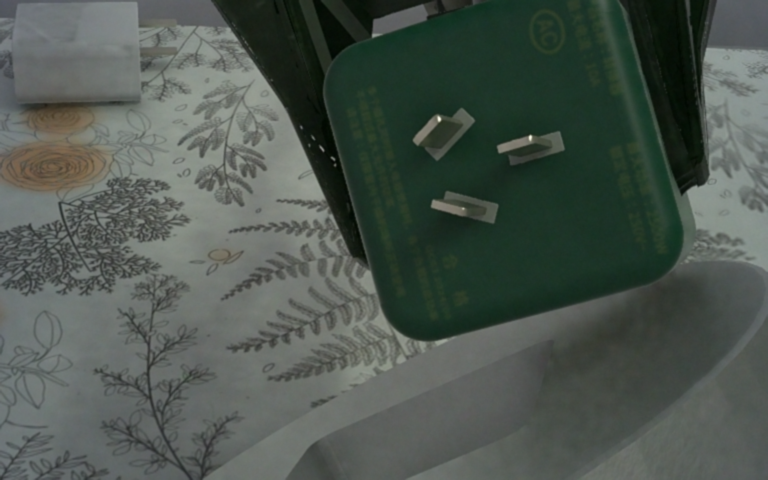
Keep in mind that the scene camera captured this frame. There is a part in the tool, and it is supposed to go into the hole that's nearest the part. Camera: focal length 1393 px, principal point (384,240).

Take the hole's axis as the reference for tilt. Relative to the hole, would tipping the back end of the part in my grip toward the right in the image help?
No

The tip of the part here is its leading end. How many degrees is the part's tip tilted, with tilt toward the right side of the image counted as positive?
-11°

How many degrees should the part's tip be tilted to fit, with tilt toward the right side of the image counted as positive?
11°

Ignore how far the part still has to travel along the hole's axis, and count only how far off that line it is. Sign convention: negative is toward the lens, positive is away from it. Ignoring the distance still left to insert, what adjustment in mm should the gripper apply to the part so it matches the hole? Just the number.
-7.6

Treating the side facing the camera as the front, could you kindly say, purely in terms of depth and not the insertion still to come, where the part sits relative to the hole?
Behind it

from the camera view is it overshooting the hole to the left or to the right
to the right

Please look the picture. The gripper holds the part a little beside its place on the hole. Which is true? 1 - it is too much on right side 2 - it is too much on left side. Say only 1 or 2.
1

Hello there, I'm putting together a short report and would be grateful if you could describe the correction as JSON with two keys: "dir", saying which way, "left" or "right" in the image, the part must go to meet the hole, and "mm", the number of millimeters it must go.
{"dir": "left", "mm": 38.2}

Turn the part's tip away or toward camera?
away

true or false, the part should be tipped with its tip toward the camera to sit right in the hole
false
